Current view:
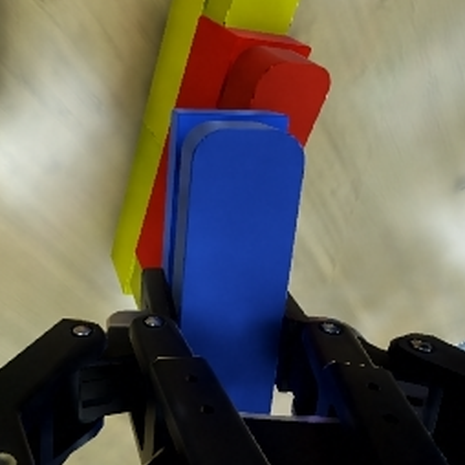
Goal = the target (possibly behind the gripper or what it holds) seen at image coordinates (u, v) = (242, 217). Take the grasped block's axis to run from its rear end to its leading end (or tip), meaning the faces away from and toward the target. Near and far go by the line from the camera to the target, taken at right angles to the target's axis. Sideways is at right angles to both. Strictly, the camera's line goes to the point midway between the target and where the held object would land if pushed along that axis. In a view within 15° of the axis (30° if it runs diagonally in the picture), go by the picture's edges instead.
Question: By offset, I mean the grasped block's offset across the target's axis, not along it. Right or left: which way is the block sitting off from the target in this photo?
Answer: left
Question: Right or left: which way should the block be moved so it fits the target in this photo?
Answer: right
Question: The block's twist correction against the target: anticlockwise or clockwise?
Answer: The twist correction is clockwise.
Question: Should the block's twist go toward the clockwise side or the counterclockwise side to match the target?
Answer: clockwise
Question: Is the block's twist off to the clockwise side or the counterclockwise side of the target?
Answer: counterclockwise
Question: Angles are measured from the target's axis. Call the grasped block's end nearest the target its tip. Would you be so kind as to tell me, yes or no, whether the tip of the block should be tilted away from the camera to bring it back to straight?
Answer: No
